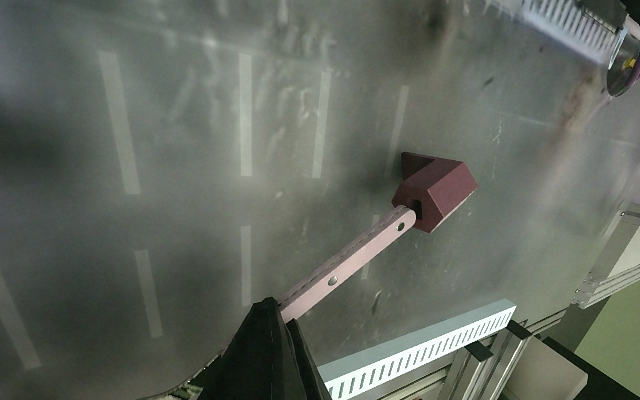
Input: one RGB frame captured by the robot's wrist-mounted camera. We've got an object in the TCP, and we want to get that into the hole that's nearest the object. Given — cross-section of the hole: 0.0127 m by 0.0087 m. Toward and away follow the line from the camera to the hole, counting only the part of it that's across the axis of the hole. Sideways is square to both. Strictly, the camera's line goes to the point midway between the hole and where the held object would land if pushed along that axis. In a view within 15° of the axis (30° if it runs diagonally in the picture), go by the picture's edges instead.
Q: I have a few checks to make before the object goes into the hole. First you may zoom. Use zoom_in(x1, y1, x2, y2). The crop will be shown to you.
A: zoom_in(340, 160, 440, 260)
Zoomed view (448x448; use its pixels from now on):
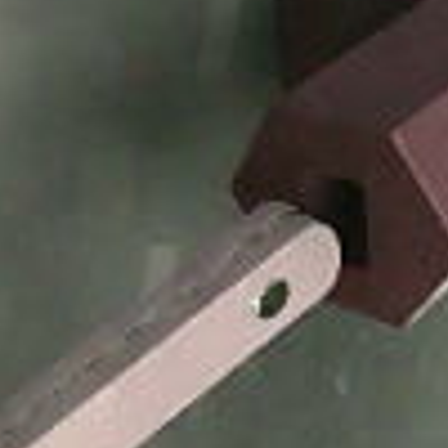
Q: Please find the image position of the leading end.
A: [316, 230]
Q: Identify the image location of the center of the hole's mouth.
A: [334, 219]
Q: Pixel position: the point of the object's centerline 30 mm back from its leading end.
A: [131, 378]
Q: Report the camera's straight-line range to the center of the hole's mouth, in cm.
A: 13.0 cm
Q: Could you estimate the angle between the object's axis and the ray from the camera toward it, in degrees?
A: 63°
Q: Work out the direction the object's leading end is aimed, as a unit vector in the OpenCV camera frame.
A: [0.80, -0.57, 0.17]
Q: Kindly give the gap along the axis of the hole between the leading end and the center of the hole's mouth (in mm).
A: 3.5 mm
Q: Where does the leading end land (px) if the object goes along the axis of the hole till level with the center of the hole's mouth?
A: [333, 217]
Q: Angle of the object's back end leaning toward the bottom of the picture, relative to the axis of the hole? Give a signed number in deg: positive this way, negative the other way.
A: 0
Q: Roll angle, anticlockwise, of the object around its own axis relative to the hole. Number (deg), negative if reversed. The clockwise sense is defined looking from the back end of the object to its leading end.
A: -2
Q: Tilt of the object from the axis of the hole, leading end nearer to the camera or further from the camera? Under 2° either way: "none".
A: nearer
